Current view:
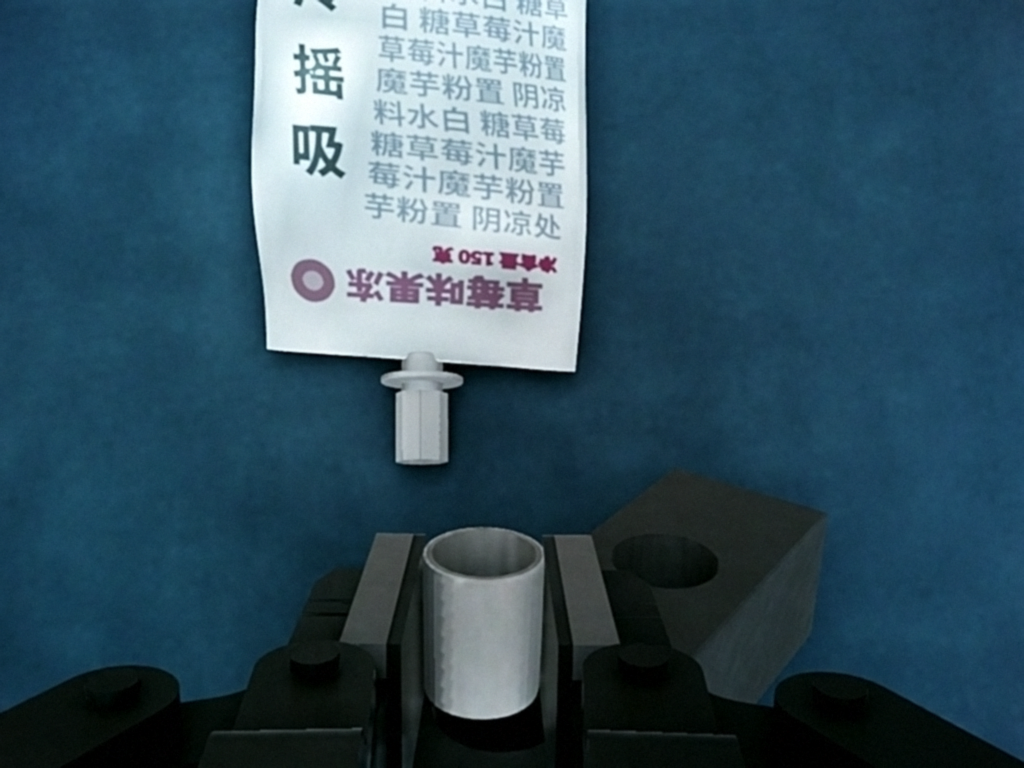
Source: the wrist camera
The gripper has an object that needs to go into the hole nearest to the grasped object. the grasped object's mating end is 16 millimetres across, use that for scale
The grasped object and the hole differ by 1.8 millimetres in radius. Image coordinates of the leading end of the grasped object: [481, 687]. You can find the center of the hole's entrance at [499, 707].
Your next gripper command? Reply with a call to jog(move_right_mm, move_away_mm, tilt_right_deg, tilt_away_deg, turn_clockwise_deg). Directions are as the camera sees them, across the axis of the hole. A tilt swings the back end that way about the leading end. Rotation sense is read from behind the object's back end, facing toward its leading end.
jog(2.6, 8.4, 0, -4, 0)

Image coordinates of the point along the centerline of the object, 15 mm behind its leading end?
[483, 589]

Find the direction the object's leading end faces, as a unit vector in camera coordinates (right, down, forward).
[-0.03, 0.95, 0.30]

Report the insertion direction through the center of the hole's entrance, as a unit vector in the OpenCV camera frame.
[-0.03, 0.93, 0.37]

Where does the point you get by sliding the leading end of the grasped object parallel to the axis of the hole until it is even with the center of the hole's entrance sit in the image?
[480, 744]

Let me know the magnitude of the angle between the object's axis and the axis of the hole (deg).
3.9

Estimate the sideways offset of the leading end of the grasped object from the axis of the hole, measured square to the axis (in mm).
8.8
